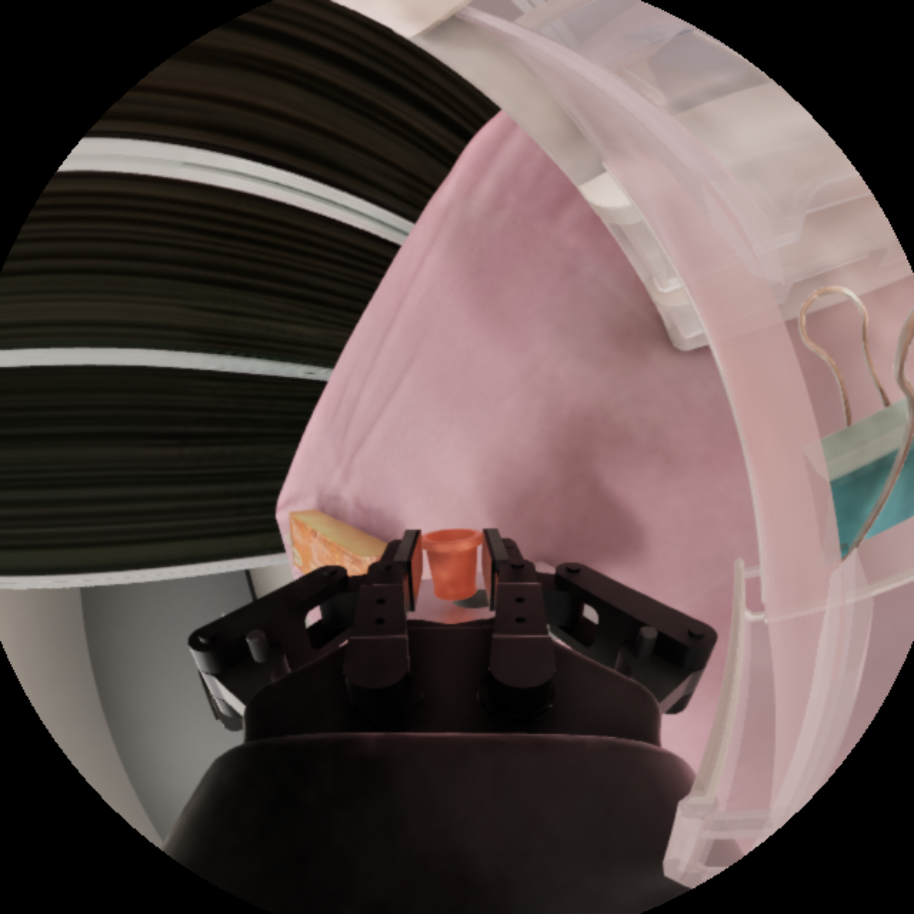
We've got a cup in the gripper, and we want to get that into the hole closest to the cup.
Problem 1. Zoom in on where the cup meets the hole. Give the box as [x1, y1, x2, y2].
[360, 460, 550, 650]
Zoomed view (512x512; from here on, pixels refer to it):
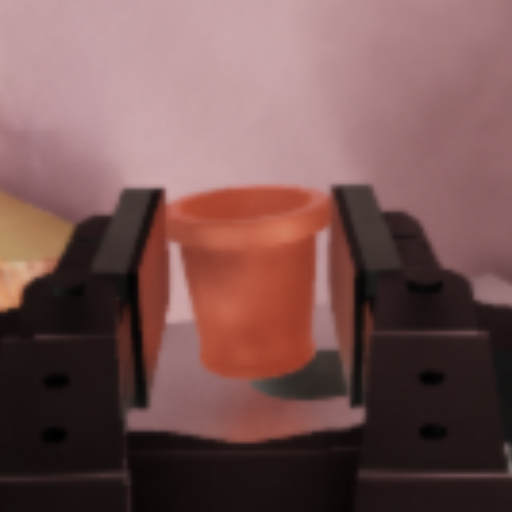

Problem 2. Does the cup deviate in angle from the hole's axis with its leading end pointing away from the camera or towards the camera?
away
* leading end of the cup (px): [257, 357]
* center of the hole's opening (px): [320, 372]
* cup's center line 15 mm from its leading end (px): [251, 280]
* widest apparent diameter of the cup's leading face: 116 px
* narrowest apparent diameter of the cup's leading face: 44 px
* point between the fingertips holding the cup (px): [248, 254]
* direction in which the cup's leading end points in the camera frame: [0.07, 1.00, 0.00]
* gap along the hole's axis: 6.3 mm
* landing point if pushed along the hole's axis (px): [260, 388]
